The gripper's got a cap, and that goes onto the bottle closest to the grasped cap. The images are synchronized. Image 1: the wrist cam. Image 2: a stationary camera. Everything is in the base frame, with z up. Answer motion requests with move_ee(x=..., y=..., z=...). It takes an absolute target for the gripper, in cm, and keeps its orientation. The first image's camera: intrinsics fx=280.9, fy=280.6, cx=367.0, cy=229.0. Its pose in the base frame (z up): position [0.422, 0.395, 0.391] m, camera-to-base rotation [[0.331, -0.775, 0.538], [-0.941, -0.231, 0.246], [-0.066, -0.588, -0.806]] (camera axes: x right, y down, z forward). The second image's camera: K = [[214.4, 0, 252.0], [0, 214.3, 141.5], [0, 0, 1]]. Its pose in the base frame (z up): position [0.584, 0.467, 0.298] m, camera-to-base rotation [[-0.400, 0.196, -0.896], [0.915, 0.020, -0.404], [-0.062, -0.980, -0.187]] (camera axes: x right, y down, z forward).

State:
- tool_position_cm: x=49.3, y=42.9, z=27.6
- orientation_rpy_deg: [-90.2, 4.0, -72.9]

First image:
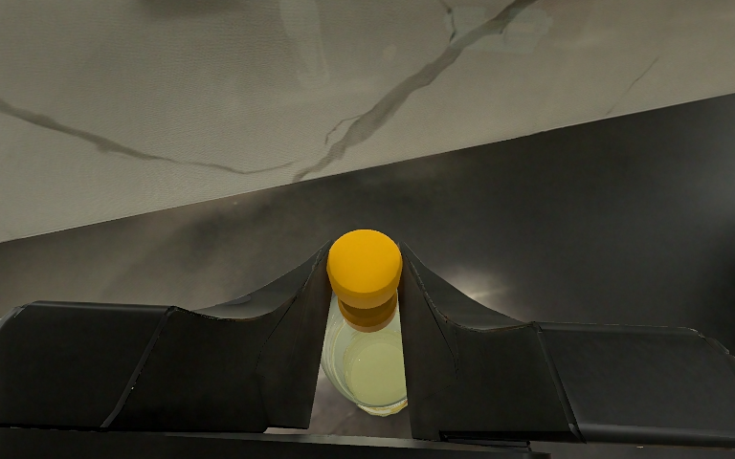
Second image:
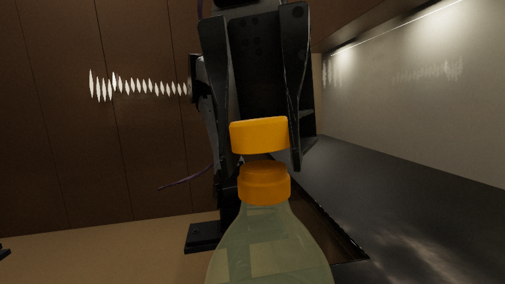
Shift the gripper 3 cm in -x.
move_ee(x=46.3, y=42.9, z=27.6)
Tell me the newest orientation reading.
[-90.2, 4.0, -72.9]
